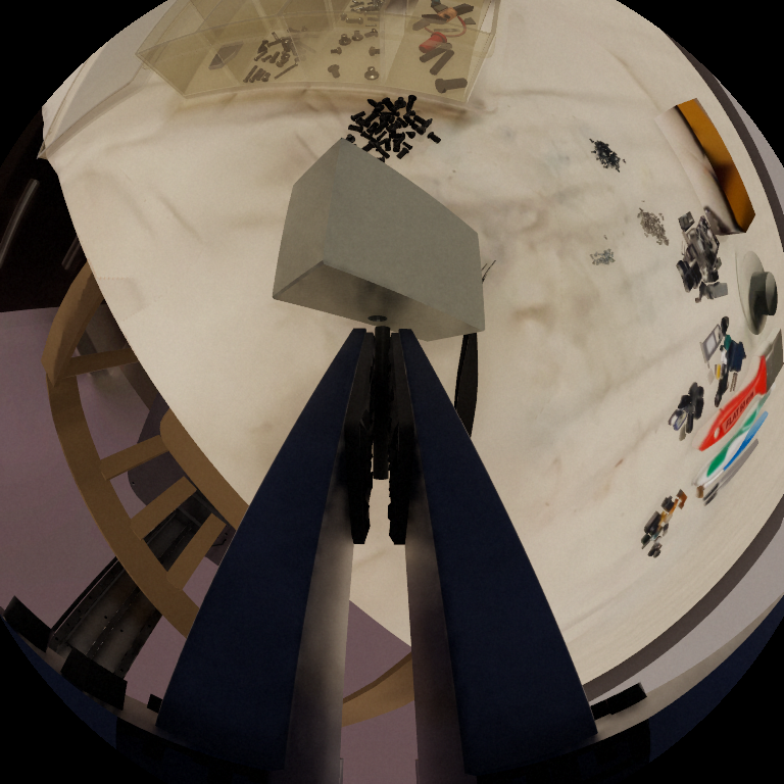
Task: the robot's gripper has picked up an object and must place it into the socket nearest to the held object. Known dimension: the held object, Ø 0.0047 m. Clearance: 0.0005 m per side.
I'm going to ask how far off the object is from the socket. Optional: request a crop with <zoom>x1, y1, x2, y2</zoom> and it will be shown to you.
<zoom>320, 290, 460, 430</zoom>
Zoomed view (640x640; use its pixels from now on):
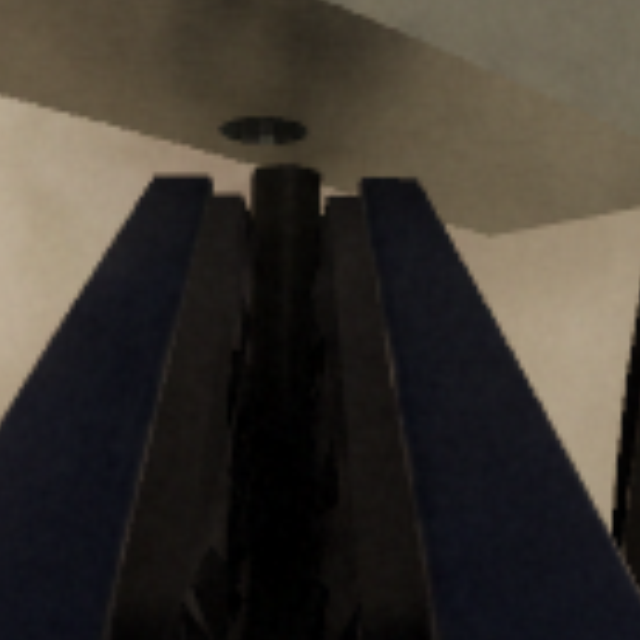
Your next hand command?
Shift the object 2 mm to the left and 4 mm toward the viewer. Then slide it straight in.
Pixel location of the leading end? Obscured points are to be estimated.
(286, 174)
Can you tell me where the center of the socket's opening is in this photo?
(263, 131)
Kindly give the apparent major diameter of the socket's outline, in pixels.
89
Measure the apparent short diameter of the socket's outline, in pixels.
28
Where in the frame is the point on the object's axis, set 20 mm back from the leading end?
(282, 475)
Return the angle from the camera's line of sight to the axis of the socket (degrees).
71.5
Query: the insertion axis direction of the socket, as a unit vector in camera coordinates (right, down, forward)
[0.02, -1.00, 0.09]
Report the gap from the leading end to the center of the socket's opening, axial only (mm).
2
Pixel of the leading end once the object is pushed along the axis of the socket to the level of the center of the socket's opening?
(287, 151)
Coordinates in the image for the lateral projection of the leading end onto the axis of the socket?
(262, 156)
